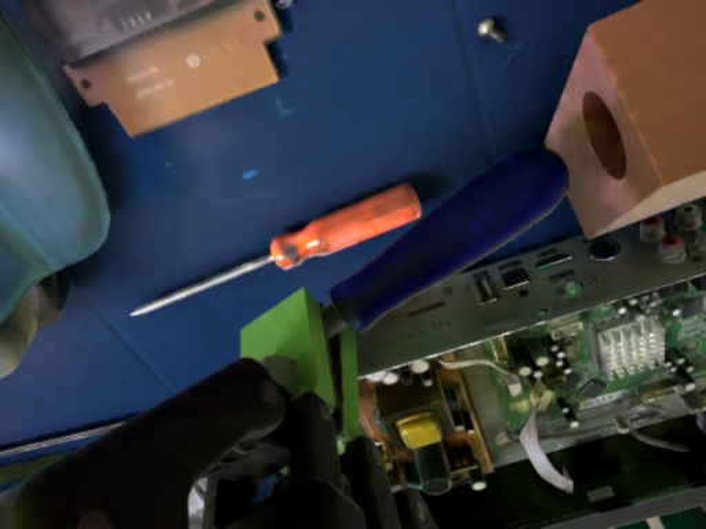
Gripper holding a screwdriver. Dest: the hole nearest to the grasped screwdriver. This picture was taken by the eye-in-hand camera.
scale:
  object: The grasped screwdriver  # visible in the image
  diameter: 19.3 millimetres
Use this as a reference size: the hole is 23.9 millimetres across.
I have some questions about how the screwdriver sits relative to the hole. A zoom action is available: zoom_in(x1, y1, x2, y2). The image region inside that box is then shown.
zoom_in(280, 0, 700, 420)
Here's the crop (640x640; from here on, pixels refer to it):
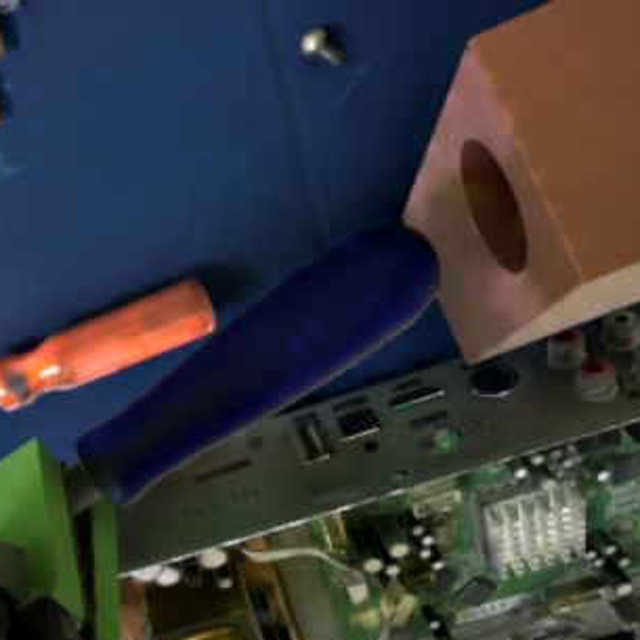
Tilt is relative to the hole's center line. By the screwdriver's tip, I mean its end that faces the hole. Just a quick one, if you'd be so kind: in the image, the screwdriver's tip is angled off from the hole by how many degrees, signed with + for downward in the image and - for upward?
-13°
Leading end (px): (426, 246)
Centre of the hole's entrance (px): (492, 207)
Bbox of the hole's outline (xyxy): [460, 138, 527, 274]
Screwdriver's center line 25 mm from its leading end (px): (302, 332)
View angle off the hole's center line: 73°
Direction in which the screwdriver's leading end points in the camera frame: [0.81, -0.57, -0.15]
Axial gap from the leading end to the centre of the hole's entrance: 12.0 mm
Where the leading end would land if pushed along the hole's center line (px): (496, 217)
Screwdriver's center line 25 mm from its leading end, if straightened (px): (286, 302)
